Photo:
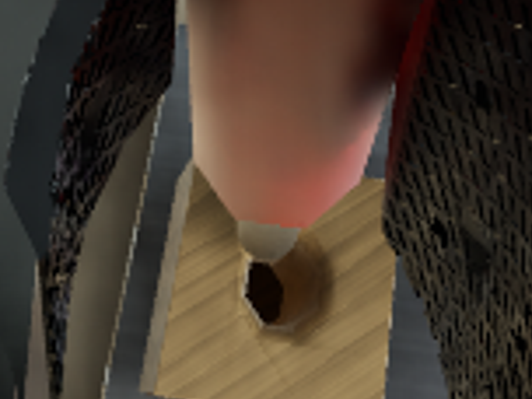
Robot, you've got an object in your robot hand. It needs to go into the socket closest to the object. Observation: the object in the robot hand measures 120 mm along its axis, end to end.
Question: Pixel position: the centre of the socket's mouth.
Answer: [285, 283]
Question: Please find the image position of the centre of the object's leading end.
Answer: [267, 227]
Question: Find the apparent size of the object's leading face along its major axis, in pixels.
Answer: 68 px
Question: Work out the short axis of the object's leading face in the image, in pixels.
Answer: 62 px
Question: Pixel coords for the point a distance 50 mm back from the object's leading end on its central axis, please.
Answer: [284, 109]
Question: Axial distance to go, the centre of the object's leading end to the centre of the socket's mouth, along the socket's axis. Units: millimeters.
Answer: Hard to tell from nearly end-on: about 0 to 10 mm. A look from the side would help.
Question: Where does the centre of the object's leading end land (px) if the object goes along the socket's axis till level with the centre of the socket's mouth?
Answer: [265, 229]
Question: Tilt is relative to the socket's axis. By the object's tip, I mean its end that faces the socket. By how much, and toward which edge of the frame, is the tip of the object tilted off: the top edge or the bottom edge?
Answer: 7° toward the bottom edge
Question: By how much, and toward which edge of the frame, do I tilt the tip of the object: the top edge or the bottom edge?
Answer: 7° toward the top edge
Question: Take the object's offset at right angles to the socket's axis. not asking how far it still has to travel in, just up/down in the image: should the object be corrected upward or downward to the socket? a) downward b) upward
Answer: a
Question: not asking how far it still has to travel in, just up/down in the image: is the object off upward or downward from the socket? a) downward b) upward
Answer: b
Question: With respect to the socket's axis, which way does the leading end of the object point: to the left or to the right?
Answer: right
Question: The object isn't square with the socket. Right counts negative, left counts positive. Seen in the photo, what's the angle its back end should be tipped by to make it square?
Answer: -7°
